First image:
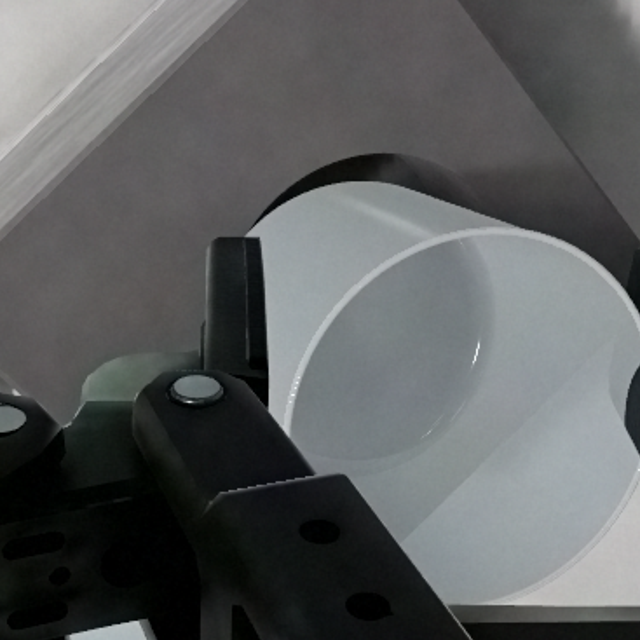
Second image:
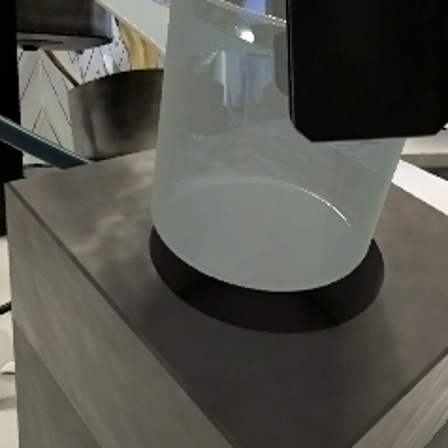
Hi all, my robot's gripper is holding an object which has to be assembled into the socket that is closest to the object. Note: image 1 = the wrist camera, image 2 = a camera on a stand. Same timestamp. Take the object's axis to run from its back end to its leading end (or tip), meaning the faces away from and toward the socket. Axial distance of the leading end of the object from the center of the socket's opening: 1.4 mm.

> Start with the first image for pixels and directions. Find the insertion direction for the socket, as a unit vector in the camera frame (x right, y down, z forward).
[-0.30, -0.31, 0.90]
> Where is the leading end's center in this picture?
[348, 330]
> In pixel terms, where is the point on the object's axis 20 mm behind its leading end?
[395, 365]
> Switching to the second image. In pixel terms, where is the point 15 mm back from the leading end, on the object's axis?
[275, 161]
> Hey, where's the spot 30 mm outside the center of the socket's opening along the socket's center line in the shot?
[298, 111]
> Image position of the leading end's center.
[261, 224]
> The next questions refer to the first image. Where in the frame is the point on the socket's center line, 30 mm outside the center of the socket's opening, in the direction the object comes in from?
[457, 370]
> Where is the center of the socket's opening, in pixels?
[374, 312]
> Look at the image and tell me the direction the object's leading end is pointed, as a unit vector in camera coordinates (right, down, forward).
[-0.27, -0.29, 0.92]
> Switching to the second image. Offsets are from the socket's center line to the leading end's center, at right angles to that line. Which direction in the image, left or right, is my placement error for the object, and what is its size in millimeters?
Left, 2.7 mm
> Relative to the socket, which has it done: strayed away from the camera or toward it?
away
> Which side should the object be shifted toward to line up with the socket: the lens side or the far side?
the lens side
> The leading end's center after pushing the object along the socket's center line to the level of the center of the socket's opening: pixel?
[260, 229]
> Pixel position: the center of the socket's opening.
[271, 244]
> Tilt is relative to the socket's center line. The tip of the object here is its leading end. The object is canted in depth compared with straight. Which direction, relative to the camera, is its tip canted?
Toward the camera
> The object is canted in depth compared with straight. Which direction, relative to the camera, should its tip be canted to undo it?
Away from the camera
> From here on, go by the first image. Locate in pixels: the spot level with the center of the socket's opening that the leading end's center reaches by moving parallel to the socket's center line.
[345, 327]
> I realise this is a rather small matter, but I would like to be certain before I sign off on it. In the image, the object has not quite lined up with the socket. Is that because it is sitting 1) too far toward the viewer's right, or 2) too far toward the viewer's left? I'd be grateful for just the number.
2
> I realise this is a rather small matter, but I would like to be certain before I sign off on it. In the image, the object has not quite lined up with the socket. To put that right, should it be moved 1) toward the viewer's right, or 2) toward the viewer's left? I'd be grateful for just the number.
1
